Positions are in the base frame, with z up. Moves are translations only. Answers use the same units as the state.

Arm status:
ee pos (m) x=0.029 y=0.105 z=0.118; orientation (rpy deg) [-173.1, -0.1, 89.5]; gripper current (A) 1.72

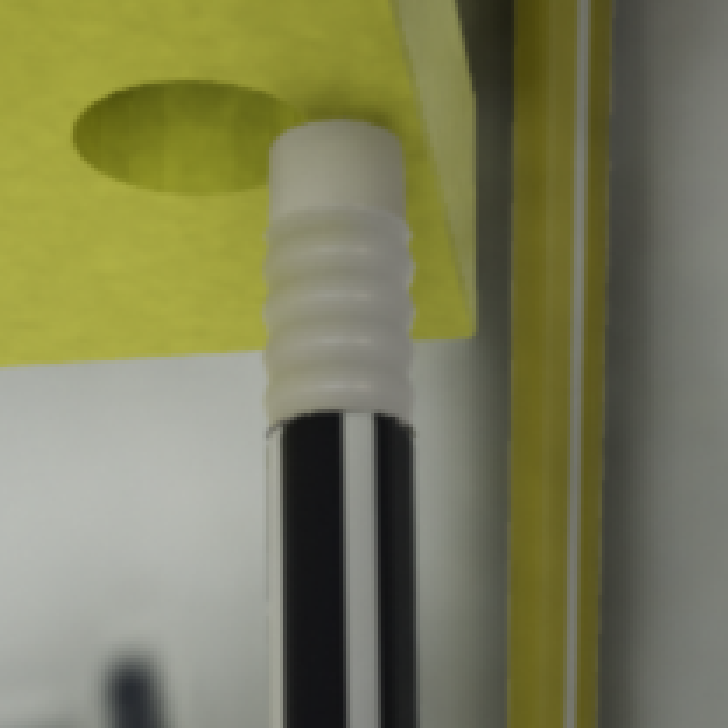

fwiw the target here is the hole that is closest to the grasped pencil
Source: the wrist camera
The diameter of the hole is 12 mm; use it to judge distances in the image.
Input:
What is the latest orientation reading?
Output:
[-173.1, -0.1, 89.5]
